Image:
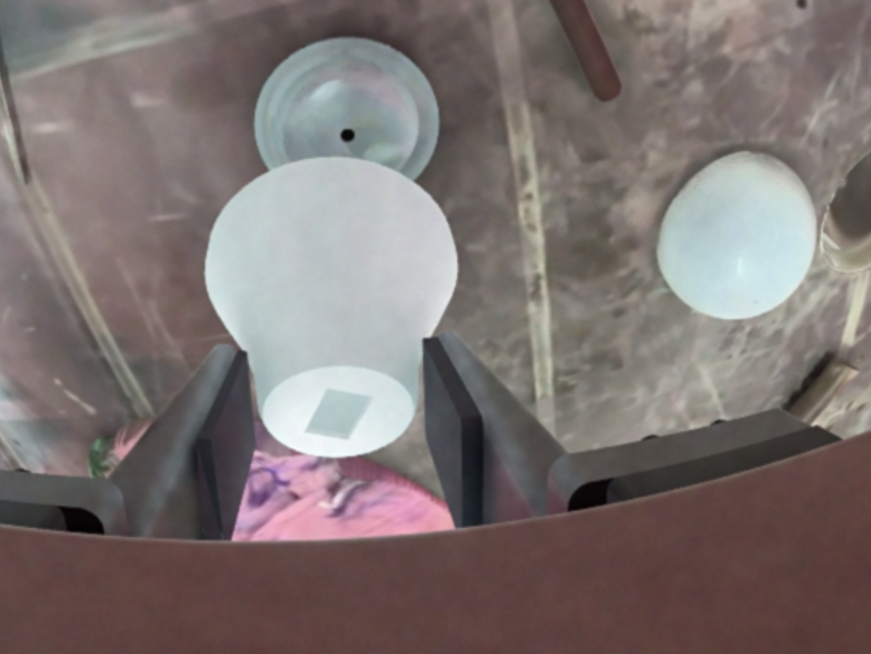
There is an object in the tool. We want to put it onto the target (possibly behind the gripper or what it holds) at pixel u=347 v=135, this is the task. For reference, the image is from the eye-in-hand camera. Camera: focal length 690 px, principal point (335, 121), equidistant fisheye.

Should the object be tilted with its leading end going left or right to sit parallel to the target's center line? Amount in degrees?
Right, 1 degree
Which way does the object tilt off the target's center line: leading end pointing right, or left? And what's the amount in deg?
Left, 1 degree
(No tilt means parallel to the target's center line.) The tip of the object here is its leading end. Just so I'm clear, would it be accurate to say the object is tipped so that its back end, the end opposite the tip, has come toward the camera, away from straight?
No
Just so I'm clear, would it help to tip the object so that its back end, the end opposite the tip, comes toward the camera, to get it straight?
Yes
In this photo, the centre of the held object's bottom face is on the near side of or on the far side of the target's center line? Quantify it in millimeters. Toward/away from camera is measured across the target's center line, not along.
Far side, 18 mm
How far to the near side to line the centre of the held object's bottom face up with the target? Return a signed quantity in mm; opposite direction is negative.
+18
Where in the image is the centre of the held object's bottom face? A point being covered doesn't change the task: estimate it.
(330, 258)
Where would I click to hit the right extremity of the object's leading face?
(450, 251)
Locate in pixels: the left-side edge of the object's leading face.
(210, 263)
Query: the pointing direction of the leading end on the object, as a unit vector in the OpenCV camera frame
[-0.04, -0.46, 0.89]
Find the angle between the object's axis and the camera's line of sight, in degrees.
39 degrees
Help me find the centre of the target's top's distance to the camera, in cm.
18.3 cm
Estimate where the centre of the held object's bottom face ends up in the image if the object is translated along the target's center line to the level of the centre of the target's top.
(330, 195)
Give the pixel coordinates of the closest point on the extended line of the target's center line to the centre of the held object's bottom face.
(351, 192)
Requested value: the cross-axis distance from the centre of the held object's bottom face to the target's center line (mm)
19 mm
